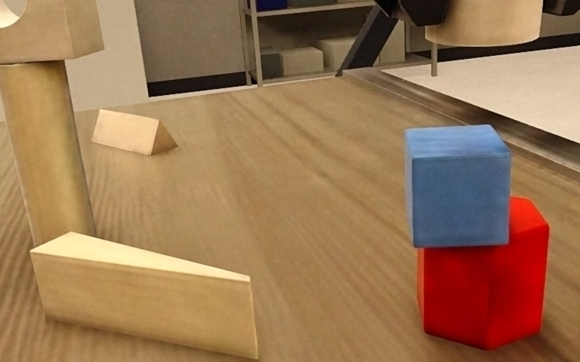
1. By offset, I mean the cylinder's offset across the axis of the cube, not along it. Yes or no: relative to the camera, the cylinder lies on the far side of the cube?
No

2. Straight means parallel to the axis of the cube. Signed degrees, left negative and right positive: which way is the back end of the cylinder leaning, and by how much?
+1.7°

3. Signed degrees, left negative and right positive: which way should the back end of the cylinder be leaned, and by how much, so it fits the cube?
-1.7°

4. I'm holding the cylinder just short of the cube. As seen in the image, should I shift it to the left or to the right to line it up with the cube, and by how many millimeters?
To the left, 6.5 mm

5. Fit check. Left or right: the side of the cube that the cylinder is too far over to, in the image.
Right

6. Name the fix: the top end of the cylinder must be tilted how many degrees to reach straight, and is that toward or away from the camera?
2.2 degrees away from the camera

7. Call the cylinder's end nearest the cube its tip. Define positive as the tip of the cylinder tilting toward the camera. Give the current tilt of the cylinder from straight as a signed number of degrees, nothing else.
-2.2
